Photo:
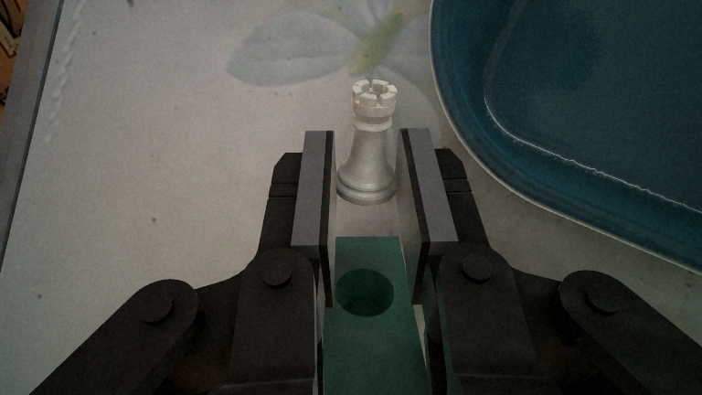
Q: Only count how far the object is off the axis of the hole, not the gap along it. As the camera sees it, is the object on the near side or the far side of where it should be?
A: the far side

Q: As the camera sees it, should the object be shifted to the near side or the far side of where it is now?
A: the near side

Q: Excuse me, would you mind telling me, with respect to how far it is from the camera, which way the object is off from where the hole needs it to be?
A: Too far from the camera

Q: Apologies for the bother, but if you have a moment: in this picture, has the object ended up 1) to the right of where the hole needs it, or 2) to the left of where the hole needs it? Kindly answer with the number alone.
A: 2

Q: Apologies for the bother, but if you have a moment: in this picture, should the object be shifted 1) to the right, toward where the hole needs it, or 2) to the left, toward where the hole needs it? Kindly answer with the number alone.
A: 1

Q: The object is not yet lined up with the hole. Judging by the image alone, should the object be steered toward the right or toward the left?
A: Toward the right
